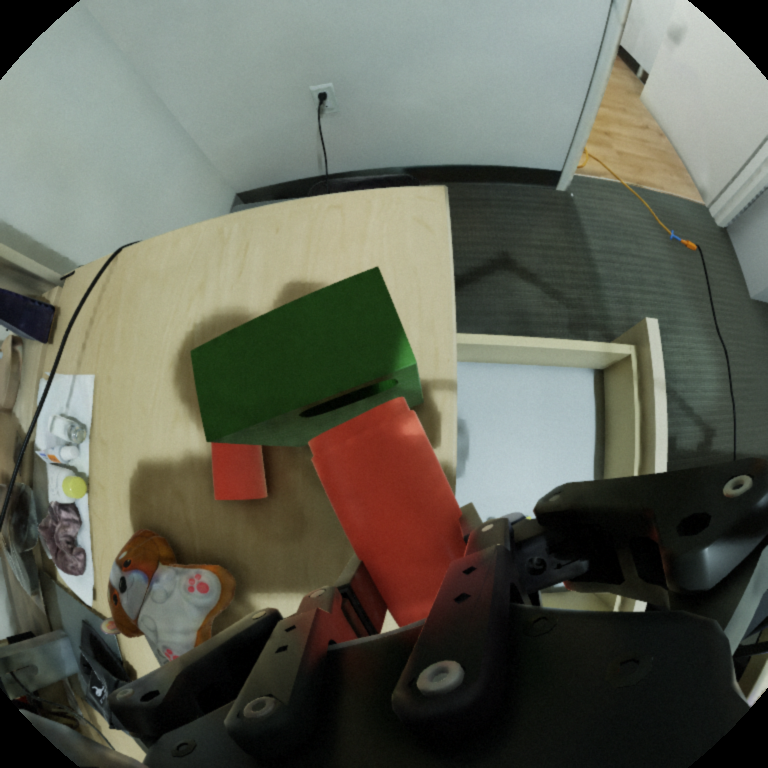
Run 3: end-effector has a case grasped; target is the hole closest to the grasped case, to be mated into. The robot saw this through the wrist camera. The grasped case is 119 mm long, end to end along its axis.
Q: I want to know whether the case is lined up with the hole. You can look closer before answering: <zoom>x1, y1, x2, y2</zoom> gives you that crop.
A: <zoom>160, 310, 500, 650</zoom>
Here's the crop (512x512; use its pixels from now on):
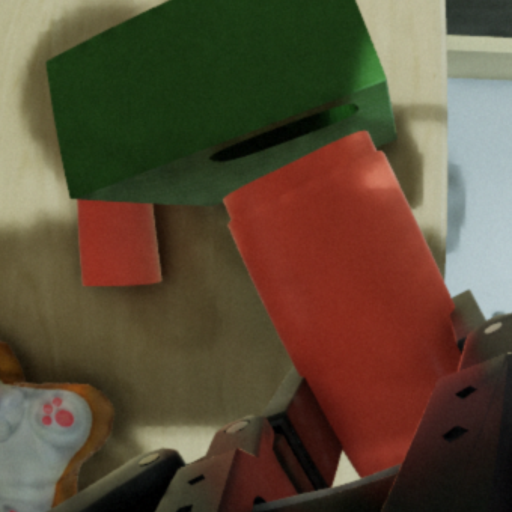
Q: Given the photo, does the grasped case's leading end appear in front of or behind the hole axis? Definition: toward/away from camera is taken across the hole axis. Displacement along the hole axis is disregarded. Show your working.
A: Leading end at [295, 167], hole at [283, 134]
Gap along the axis ≈ 11.3 mm
Pushed straight in, it lands at [281, 125]
Its miss has a component of 9.0 px toward the viewer
Scale that way ≈ 0.84 px/mm
Offset = 9.0 / 0.84 = 10.7 mm
Answer: in front
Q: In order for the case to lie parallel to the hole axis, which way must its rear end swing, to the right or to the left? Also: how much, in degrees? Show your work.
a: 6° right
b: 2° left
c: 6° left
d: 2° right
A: Leading end at [295, 167]
50 mm back along its center line: [381, 348]
If it were straight, that would be at [361, 354]
The difference has a component of 20.7 px to the right
At about 4.07 px/mm, that's 20.7 / 4.07 = 5.1 mm
Its rear end leans asin(5.1 / 50) = 6° that way, so its leading end points to the left
Answer: c
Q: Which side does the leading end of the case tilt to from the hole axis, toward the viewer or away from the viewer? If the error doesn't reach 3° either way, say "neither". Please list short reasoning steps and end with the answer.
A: If it were straight, the case would be seen about 82° from end-on
It's seen about 80° from end-on
Its rear end leans 82 - 80 = 2° toward the viewer, so its leading end points away from the viewer
Answer: neither
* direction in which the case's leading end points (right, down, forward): [-0.42, -0.87, 0.24]
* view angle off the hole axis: 78°
